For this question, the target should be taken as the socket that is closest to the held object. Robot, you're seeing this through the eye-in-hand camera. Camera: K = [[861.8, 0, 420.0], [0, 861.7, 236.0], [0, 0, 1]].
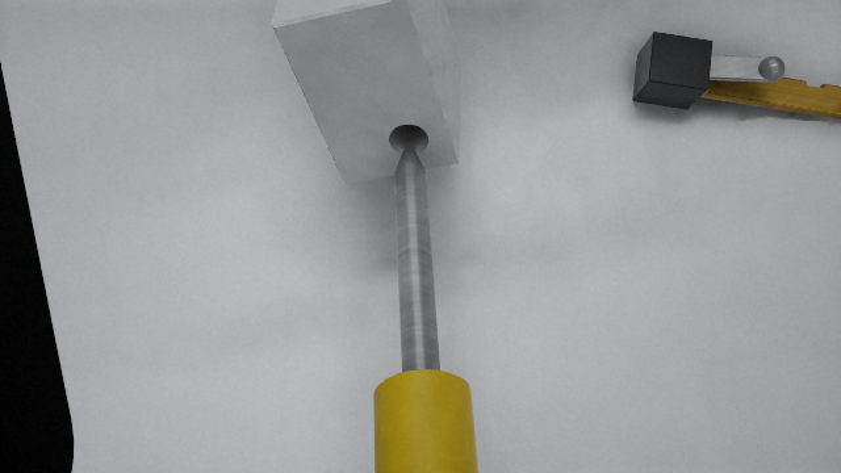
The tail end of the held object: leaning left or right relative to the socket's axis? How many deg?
right, 5.3 degrees

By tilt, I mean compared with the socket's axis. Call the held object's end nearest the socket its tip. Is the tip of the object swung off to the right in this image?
No.

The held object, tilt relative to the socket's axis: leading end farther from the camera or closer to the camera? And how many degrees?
closer, 4.5 degrees

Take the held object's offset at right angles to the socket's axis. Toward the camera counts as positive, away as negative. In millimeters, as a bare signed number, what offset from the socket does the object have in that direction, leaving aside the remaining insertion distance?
-2

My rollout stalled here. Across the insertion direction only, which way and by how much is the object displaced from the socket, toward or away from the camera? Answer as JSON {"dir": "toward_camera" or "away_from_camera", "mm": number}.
{"dir": "away_from_camera", "mm": 2}

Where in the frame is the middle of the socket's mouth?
(408, 139)

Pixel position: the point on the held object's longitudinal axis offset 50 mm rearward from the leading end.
(422, 386)

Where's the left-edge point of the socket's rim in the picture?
(388, 138)

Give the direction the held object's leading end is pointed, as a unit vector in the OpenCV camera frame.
[-0.05, -0.78, 0.62]

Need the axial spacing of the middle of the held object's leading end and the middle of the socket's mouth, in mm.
2 mm

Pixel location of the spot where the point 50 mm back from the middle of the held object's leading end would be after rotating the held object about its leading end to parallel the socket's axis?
(392, 372)

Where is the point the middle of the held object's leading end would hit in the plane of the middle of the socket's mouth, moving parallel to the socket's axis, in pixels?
(409, 146)
